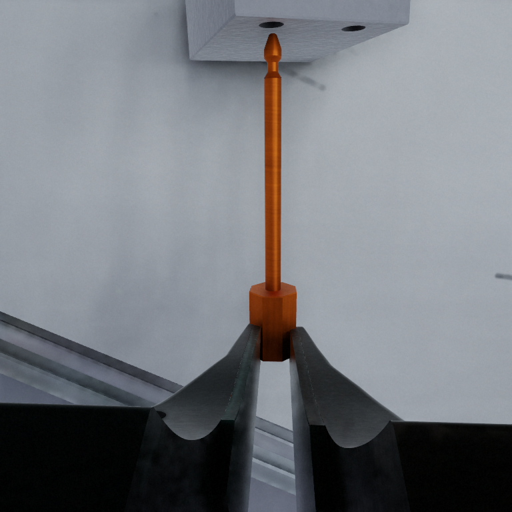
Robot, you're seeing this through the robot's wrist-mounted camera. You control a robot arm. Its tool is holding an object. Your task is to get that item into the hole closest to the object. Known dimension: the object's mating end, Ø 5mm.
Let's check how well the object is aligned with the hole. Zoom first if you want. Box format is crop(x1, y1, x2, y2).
crop(190, 10, 360, 180)
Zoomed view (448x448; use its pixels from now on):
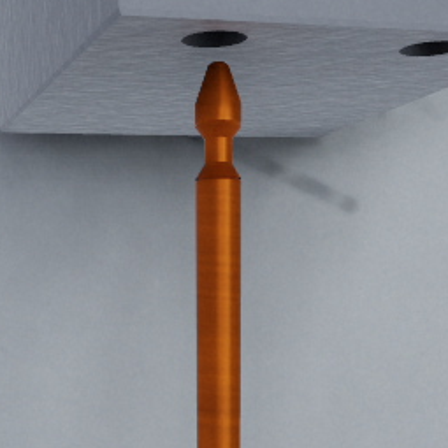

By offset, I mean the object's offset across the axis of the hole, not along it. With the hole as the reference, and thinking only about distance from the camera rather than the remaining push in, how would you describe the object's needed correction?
Closer to the camera

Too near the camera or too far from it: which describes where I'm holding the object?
Too far from it.

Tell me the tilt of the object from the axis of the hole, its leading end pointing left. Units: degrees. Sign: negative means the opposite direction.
-2

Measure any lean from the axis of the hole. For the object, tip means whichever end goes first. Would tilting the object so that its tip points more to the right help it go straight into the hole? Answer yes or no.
no

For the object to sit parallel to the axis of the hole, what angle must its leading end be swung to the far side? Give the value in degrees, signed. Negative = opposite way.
-1

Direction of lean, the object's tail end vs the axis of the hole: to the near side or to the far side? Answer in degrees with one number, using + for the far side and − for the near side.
-1
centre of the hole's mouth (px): [214, 39]
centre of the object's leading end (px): [218, 62]
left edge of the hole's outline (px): [181, 41]
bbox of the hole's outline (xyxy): [181, 30, 247, 47]
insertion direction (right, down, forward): [-0.04, -0.96, -0.27]
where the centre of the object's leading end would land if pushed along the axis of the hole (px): [217, 46]
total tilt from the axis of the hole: 2°
